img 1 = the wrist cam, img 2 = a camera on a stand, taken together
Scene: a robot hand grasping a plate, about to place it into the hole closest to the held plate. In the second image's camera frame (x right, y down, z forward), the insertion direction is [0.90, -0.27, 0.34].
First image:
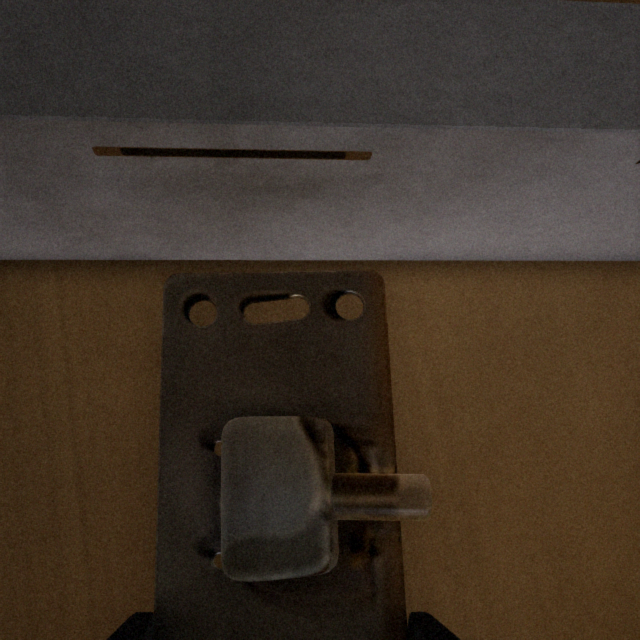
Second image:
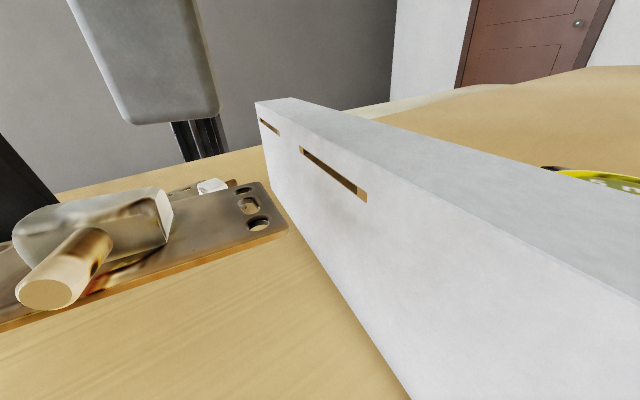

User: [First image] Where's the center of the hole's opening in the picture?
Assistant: (235, 153)
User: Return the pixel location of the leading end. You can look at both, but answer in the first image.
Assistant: (272, 270)
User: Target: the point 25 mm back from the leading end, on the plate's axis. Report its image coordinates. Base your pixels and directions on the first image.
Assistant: (275, 411)
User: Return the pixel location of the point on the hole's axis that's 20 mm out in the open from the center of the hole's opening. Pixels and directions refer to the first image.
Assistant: (235, 259)
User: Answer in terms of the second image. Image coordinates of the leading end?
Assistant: (273, 200)
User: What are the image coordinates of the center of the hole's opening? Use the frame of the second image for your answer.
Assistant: (324, 167)
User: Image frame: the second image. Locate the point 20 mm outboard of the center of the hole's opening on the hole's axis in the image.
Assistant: (268, 181)
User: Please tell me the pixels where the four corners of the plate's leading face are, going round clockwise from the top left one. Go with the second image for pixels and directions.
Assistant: (259, 180), (293, 225), (294, 231), (260, 184)
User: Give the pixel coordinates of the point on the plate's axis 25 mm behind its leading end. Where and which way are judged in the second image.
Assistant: (181, 226)
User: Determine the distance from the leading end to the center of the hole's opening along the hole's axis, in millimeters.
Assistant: 20.9
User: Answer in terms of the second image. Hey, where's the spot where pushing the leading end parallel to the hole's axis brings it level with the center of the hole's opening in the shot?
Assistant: (334, 183)
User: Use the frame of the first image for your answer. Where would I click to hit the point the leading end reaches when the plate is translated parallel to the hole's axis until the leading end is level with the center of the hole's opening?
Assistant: (270, 163)
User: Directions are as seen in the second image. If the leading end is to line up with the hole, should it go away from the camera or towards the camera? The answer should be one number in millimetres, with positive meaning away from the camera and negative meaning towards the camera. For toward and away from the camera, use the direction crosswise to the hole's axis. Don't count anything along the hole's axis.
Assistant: 4.1
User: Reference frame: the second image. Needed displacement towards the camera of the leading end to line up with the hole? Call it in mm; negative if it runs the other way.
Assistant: -4.1
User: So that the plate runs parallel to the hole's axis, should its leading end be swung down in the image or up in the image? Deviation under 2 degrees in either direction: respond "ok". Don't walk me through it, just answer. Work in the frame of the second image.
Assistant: ok
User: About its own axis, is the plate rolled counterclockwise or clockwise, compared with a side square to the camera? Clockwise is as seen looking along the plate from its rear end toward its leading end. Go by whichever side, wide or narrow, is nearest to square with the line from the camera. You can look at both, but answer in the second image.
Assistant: Clockwise
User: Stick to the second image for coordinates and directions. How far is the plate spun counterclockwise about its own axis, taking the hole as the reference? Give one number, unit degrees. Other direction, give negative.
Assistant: 6
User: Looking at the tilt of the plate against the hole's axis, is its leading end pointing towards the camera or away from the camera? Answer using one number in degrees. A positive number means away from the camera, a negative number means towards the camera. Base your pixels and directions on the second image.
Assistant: 0
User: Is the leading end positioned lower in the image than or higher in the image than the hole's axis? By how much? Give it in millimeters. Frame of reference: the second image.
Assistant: 6.0 mm lower
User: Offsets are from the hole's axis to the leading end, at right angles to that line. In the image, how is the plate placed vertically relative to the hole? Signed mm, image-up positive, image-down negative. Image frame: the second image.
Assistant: -6.0 mm
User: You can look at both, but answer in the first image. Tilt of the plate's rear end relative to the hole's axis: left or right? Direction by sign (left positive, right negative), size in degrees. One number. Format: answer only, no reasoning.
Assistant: 0
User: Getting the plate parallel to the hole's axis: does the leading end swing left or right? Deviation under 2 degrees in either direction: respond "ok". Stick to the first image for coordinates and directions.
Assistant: ok
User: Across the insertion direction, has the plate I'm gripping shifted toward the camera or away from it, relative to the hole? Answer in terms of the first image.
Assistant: It has shifted away from the camera.
